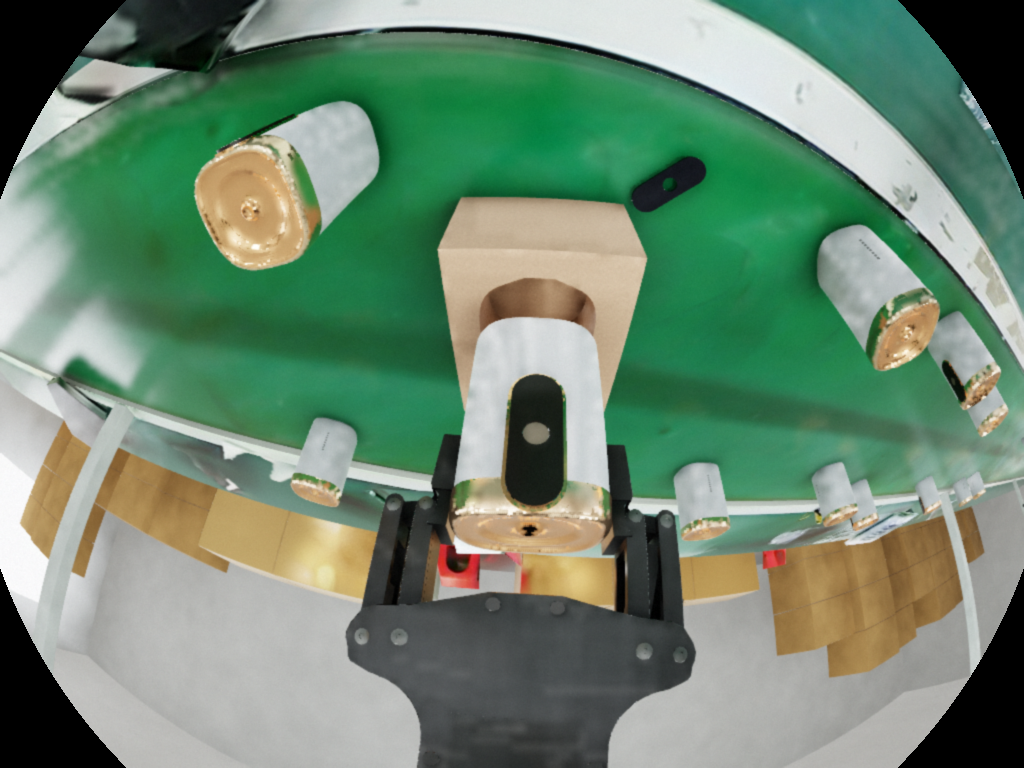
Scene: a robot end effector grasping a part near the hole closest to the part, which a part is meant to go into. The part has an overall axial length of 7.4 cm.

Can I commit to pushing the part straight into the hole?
Yes. It's lined up and straight, so push it straight in.

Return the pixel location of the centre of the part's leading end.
(536, 359)

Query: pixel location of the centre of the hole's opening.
(537, 329)

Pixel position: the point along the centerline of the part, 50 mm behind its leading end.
(532, 469)

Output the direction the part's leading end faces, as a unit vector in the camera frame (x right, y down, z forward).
[0.06, -0.79, 0.61]

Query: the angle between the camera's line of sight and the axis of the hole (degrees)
42°

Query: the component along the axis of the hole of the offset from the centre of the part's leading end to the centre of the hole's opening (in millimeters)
18.0 mm

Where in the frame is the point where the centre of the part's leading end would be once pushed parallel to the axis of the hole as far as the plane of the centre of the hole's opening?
(536, 330)
